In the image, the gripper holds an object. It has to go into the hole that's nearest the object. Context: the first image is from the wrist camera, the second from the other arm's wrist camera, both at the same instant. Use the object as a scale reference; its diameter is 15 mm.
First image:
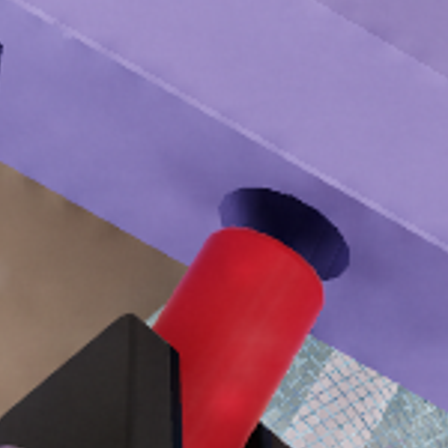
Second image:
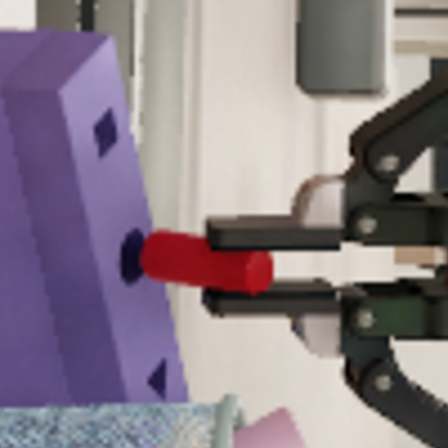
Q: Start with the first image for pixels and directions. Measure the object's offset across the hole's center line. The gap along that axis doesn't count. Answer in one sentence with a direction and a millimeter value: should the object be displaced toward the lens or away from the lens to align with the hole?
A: It should be displaced 2.4 mm away from the lens.

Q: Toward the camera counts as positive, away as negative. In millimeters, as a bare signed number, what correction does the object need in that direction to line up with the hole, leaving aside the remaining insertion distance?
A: -2.4

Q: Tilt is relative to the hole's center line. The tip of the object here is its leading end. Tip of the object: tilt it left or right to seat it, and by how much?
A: Left by 3.2°

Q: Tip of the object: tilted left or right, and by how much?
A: Right by 3.2°

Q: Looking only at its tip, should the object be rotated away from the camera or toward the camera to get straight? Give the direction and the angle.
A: Away from the camera, 5.5°
